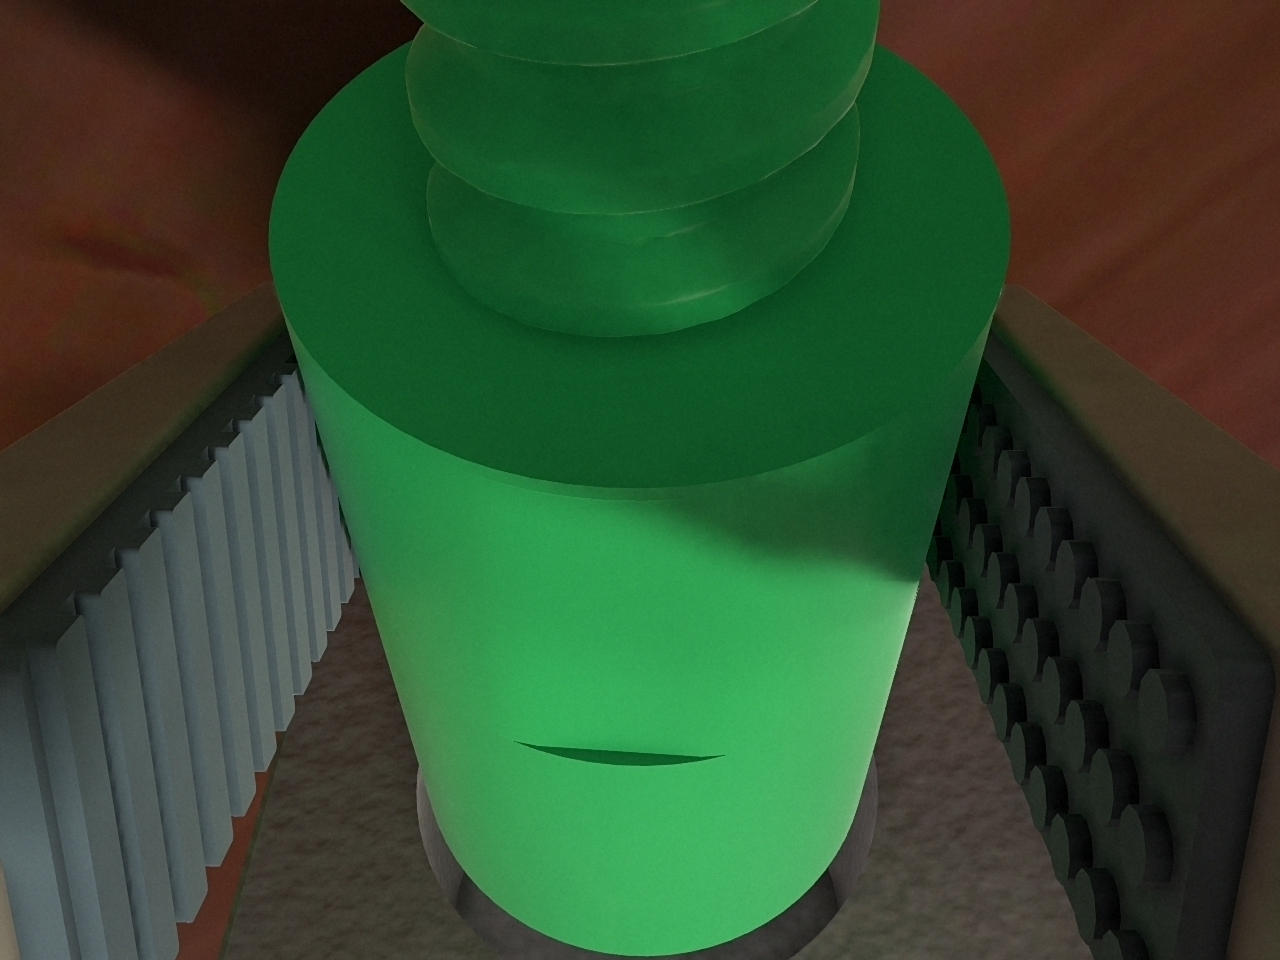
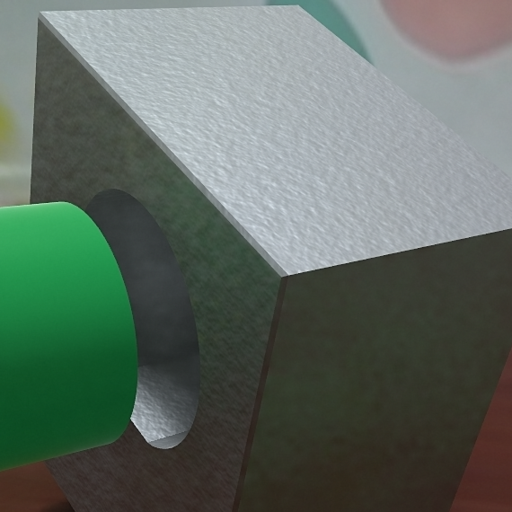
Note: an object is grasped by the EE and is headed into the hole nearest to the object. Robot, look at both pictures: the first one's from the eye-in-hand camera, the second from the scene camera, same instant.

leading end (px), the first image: (644, 736)
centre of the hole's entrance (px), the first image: (647, 771)
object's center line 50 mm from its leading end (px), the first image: (640, 392)
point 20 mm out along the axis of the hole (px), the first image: (647, 664)
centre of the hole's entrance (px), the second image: (133, 321)
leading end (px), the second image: (78, 325)
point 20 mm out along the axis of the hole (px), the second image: (21, 345)
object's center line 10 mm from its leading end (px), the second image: (20, 335)
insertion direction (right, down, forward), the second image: [0.74, -0.22, 0.63]
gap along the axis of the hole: 10 mm
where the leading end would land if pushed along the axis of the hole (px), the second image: (134, 312)
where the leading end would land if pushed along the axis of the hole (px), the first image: (644, 788)
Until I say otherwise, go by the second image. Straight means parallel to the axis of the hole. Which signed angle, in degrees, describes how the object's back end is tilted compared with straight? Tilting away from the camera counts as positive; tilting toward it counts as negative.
-2°
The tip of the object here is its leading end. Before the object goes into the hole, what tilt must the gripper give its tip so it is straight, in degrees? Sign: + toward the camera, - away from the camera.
+2°
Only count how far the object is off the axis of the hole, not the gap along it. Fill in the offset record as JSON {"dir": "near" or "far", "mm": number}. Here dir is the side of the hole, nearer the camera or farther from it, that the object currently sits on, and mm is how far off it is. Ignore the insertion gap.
{"dir": "near", "mm": 1}
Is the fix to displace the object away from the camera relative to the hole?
Yes
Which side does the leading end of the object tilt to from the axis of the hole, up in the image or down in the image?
down
